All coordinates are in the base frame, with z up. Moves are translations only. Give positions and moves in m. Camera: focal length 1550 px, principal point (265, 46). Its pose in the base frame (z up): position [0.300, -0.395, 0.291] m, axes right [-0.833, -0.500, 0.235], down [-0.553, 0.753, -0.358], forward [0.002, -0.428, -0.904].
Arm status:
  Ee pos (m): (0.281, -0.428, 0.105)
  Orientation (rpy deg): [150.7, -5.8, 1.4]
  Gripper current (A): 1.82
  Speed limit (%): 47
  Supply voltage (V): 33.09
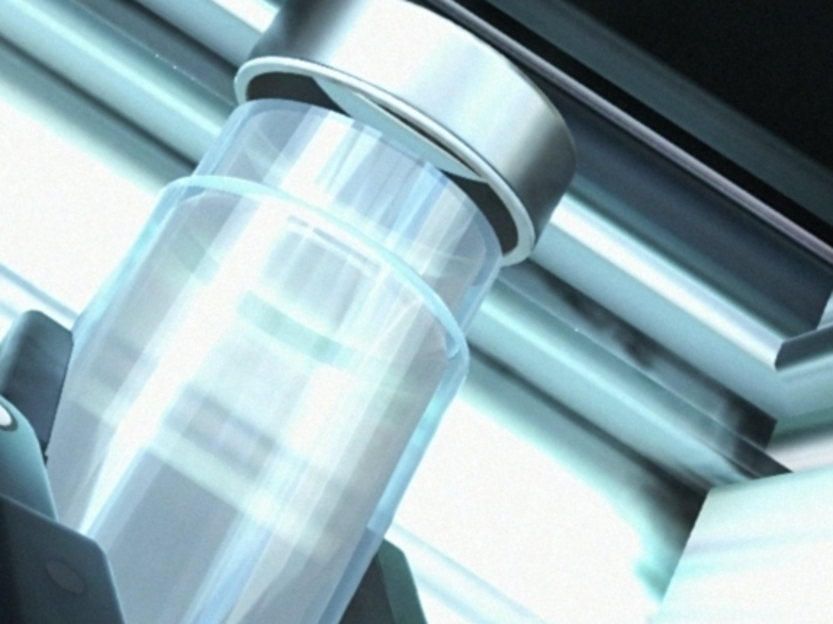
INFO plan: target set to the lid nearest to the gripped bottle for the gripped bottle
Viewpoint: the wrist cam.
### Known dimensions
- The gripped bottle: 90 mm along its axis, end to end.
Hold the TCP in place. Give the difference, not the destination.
(0.000, 0.000, 0.000)
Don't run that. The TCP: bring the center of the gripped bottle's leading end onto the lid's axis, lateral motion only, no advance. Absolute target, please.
(0.280, -0.428, 0.100)
